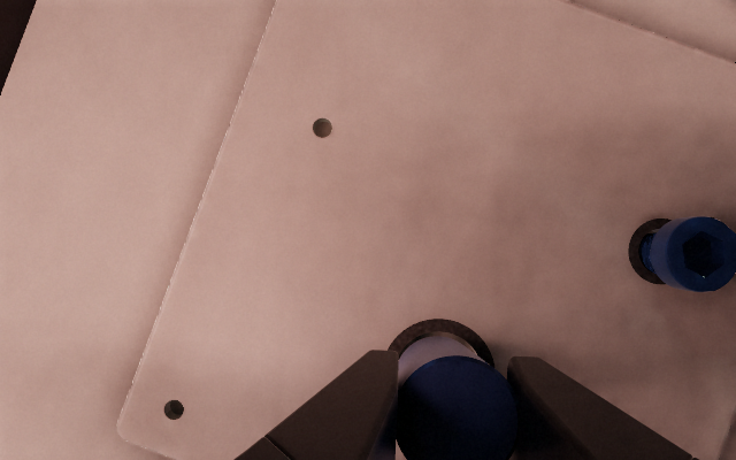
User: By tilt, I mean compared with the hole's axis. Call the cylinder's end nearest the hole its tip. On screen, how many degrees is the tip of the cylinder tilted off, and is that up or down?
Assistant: 4°, down
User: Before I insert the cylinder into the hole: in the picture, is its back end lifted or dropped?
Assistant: Lifted
